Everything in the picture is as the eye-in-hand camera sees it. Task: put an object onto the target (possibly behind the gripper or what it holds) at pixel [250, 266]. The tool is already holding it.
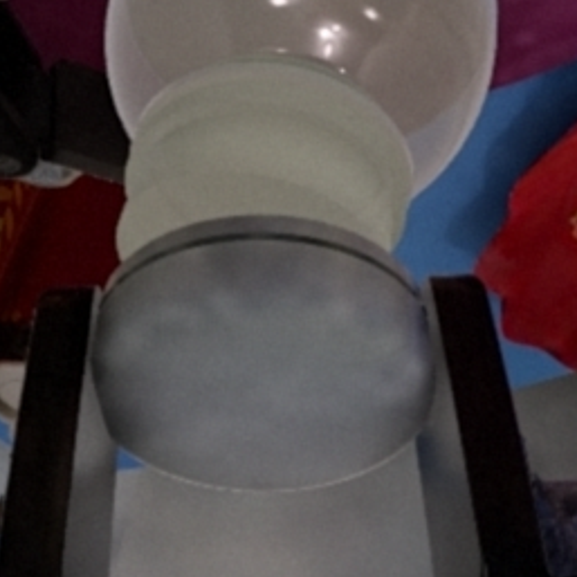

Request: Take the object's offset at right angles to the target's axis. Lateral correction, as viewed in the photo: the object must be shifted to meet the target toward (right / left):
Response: Left
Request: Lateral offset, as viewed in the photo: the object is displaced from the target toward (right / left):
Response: Right
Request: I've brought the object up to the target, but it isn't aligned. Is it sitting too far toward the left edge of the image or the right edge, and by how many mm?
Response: The right edge, 3.0 mm
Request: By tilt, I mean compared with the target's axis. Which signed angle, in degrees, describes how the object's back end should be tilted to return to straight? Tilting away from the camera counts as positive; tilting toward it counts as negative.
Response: +8°
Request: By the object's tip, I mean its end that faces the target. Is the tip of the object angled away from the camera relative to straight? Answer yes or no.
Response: yes
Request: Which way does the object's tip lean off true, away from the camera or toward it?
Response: Away
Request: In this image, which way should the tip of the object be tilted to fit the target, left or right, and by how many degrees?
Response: Right, 7 degrees
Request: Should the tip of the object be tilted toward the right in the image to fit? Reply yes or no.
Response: yes
